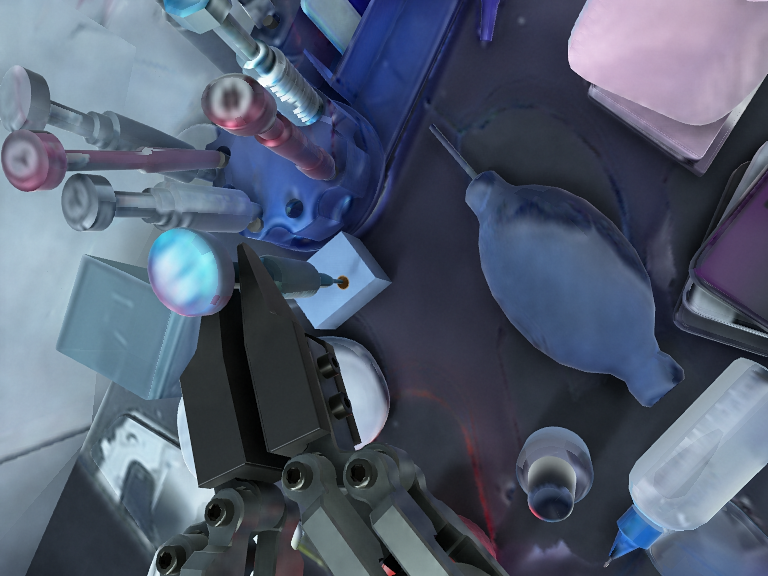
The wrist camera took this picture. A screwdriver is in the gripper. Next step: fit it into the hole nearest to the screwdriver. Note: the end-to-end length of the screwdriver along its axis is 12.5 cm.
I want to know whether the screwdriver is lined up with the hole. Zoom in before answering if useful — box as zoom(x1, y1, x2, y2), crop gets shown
zoom(290, 220, 390, 320)
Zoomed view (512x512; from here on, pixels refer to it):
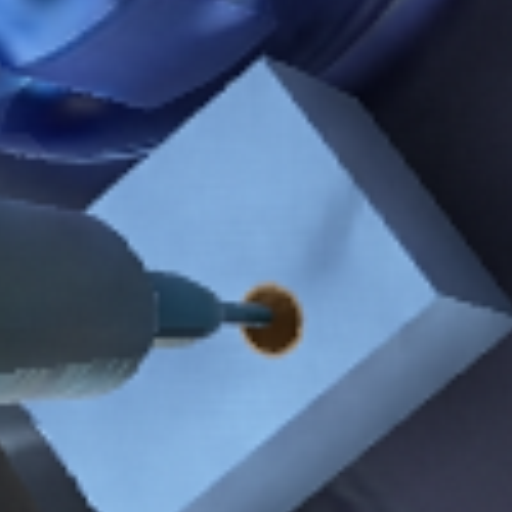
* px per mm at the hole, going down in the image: 11.6
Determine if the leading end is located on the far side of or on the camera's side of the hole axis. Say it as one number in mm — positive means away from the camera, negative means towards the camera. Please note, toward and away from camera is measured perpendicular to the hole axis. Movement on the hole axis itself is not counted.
-2
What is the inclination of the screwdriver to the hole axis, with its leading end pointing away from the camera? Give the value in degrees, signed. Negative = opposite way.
5
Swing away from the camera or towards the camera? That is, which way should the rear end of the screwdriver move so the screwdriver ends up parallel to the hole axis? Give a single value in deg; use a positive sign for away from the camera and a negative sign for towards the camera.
5
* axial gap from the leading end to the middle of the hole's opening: 5 mm
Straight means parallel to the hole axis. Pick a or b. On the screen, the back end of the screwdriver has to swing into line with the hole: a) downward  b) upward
b
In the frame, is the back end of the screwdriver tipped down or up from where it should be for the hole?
down
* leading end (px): (270, 316)
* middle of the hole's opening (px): (271, 320)
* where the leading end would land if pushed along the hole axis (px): (293, 321)
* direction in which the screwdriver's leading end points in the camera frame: [0.22, 0.01, 0.98]
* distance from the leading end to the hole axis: 2 mm
